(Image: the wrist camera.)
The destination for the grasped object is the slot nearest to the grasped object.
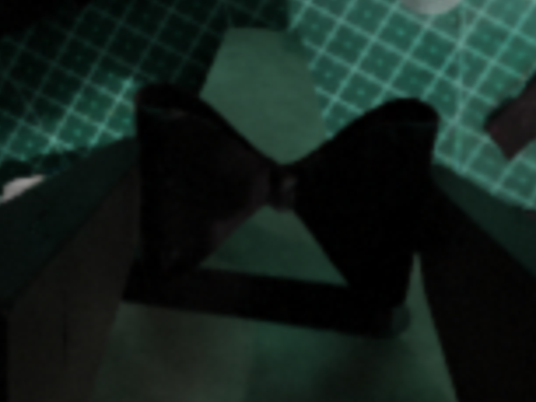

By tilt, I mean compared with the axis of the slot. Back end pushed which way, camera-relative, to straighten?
Away from the camera.
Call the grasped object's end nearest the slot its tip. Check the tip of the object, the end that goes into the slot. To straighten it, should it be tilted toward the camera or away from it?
Toward the camera
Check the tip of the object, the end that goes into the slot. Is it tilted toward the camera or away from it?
Away from it
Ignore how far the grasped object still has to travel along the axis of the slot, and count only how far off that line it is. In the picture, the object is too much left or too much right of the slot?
Too much right
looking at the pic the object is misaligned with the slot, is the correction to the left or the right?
to the left
